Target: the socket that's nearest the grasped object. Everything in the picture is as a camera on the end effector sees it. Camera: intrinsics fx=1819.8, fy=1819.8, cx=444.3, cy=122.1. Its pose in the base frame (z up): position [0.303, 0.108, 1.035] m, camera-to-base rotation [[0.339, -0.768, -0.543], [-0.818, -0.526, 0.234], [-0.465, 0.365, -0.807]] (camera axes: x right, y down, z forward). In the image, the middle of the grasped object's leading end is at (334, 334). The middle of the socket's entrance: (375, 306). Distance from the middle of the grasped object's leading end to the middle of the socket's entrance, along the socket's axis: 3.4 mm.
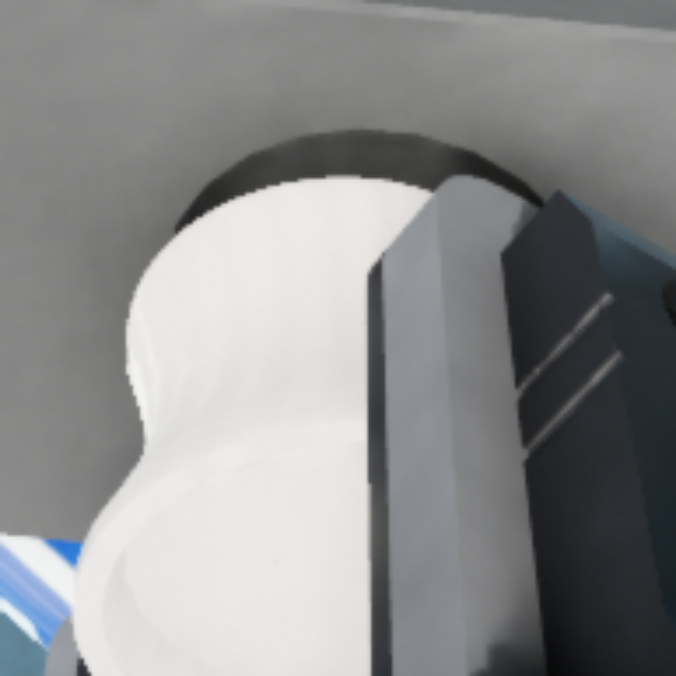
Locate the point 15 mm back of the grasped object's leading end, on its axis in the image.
(346, 514)
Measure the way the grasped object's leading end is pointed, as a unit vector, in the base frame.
[0.01, 0.58, -0.81]
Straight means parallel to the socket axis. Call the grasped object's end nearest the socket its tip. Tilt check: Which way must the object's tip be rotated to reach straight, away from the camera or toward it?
The tip must be rotated 3° away from the camera.
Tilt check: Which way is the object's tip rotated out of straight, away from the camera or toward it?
The tip is rotated 3° toward the camera.
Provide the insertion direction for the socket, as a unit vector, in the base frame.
[0.00, 0.45, -0.89]
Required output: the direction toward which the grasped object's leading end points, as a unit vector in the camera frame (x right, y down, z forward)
[-0.10, -0.61, 0.78]
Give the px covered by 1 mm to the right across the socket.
15.0
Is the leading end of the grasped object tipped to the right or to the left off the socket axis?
Left
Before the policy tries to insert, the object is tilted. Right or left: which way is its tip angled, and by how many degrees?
Left, 9 degrees
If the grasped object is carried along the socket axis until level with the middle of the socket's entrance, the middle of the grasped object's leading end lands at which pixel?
(339, 301)
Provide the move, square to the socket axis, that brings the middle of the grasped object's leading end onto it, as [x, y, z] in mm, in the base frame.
[0.5, -2.1, -1.1]
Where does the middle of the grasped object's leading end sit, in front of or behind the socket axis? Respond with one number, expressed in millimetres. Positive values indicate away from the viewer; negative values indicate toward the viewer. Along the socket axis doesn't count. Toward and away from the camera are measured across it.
0.0
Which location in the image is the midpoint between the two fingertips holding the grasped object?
(382, 546)
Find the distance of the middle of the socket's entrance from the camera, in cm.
12.2 cm
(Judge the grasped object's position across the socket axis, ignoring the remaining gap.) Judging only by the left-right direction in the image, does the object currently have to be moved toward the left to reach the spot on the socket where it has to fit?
No
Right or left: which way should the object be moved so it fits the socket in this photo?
right
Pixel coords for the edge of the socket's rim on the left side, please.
(161, 277)
